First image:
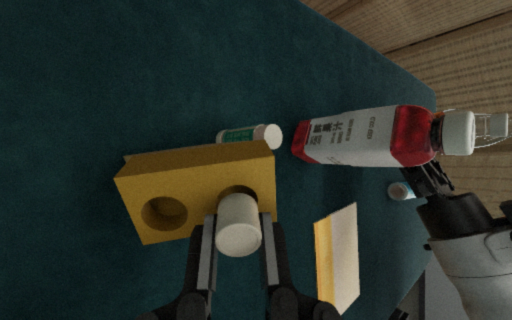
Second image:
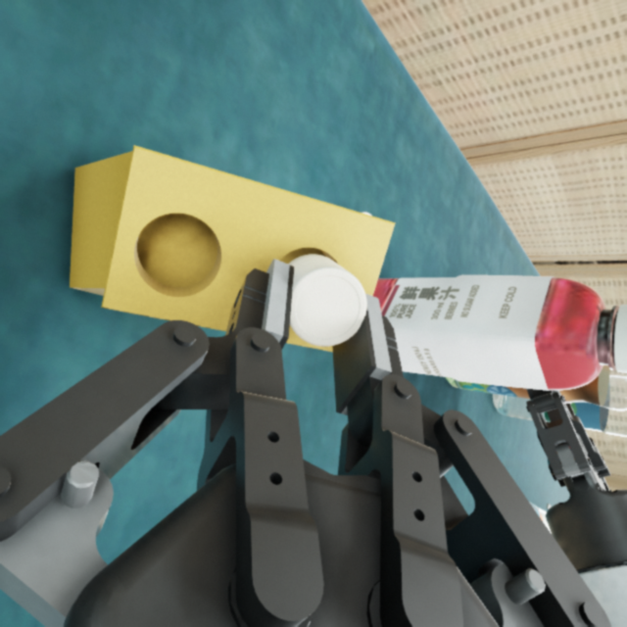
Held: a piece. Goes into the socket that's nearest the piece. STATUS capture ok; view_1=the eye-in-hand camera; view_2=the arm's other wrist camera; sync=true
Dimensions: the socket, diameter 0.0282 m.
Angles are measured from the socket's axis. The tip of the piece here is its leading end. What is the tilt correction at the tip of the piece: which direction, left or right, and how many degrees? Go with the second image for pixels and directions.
Left, 4.2°

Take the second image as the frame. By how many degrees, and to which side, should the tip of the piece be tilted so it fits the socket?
4.2° to the left

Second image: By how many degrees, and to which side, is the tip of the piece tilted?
4.2° to the right
